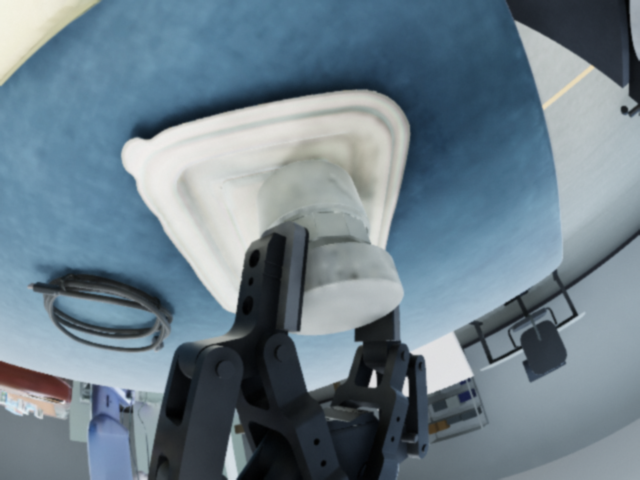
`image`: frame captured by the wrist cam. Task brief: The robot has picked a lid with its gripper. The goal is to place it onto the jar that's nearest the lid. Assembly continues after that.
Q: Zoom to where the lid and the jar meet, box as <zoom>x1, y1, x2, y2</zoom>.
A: <zoom>230, 130, 460, 360</zoom>
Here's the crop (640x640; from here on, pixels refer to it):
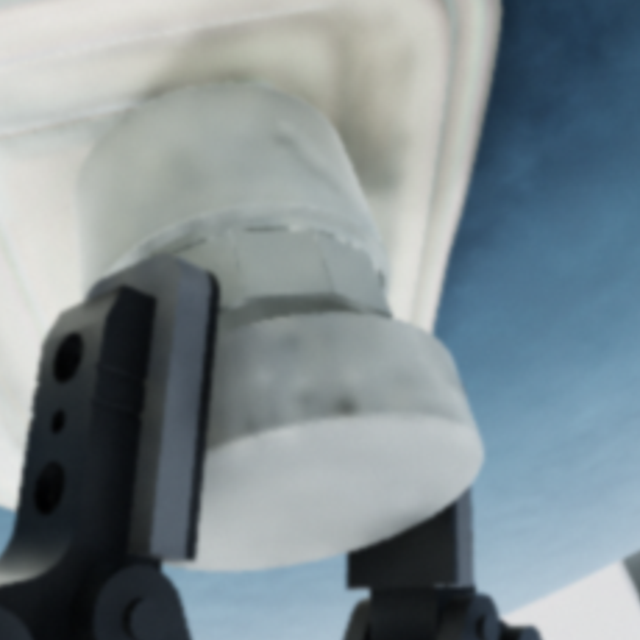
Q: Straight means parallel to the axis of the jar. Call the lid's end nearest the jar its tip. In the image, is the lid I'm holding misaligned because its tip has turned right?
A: Yes
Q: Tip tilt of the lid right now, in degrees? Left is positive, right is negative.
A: -2°
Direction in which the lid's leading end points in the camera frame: [-0.18, -0.80, 0.57]
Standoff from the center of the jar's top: 5.2 mm
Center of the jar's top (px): [260, 388]
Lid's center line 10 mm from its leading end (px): [296, 472]
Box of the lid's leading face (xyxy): [106, 310, 453, 488]
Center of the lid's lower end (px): [283, 414]
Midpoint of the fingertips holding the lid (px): [295, 355]
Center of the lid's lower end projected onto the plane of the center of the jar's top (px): [276, 385]
